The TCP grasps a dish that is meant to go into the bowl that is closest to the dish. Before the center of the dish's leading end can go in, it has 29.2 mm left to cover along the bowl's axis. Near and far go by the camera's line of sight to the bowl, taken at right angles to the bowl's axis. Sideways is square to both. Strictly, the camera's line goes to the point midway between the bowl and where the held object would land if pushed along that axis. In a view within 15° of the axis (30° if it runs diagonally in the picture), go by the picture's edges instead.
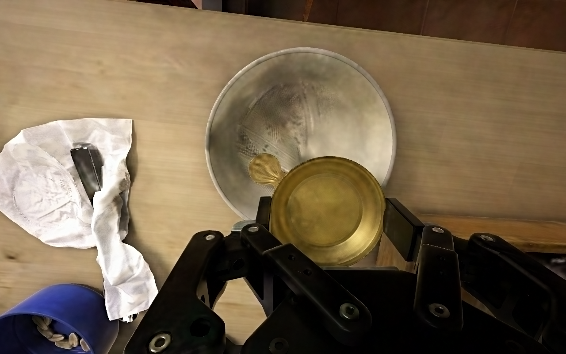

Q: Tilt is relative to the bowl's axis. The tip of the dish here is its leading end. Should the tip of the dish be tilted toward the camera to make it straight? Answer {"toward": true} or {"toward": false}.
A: {"toward": true}

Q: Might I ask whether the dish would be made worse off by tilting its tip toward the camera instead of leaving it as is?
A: No

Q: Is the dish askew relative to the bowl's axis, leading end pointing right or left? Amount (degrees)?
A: Left, 3°

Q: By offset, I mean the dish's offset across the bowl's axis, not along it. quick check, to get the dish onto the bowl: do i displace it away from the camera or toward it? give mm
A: toward the camera, 36 mm

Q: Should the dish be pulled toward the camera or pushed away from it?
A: pulled

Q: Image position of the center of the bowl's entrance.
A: (301, 153)

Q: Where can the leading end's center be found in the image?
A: (324, 210)

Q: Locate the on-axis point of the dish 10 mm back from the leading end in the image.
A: (327, 215)

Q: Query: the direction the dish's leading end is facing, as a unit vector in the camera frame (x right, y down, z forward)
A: [-0.02, -0.15, 0.99]

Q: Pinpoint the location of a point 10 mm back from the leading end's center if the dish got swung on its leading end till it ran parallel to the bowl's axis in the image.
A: (327, 217)

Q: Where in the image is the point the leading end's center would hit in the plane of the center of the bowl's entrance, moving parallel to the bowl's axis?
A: (318, 195)
